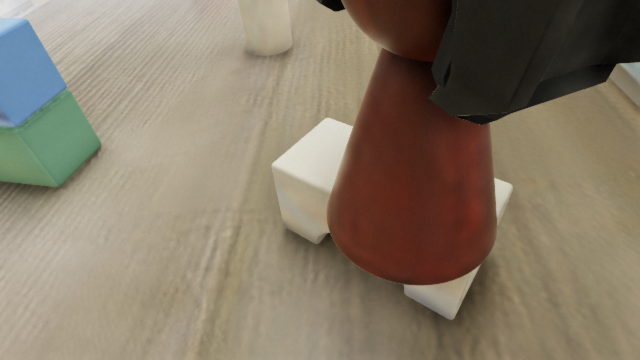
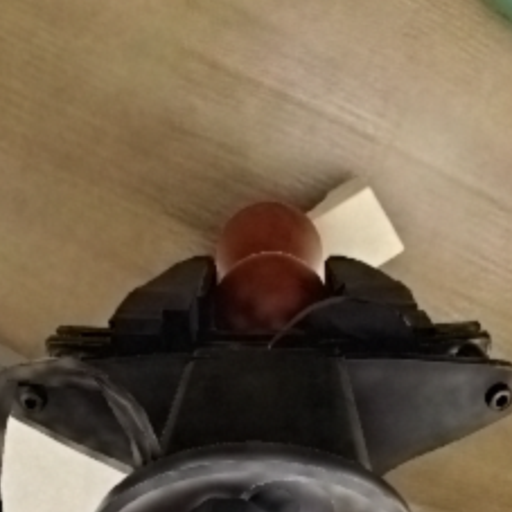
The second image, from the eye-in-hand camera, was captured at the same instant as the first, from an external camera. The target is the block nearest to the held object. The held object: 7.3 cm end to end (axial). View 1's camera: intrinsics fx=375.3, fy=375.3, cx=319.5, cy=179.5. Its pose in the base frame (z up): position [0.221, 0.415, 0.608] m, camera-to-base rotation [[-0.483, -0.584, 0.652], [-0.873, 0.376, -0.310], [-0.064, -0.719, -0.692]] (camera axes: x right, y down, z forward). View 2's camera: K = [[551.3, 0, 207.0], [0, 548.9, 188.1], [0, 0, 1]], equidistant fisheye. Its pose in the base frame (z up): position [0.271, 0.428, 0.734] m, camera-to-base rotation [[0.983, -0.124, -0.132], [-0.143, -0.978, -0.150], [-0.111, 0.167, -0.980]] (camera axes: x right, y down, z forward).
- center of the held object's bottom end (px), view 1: x=408, y=215
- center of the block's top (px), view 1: x=385, y=173
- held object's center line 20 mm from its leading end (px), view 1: x=416, y=150
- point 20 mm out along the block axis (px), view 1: x=390, y=113
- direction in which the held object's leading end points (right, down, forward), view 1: [0.07, 0.72, 0.69]
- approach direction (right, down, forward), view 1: [0.06, 0.72, 0.69]
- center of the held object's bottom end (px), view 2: x=269, y=252
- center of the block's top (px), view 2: x=318, y=260
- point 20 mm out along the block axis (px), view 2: x=322, y=277
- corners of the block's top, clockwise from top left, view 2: x=228, y=270, x=368, y=185, x=406, y=249, x=268, y=330
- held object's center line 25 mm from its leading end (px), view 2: x=270, y=273
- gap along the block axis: 3.2 mm
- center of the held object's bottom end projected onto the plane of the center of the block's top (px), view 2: x=269, y=250
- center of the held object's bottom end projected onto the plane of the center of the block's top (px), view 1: x=406, y=224
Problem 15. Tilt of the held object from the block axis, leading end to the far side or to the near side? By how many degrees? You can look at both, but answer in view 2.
0 degrees
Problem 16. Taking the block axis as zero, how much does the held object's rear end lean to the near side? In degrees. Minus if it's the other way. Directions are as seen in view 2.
0
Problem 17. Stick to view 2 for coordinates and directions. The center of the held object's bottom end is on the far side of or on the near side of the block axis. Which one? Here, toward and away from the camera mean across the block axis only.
near side
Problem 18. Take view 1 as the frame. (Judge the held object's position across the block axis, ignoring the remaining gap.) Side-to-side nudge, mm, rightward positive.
-6.8 mm
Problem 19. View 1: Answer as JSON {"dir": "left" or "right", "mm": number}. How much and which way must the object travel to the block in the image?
{"dir": "left", "mm": 6.8}
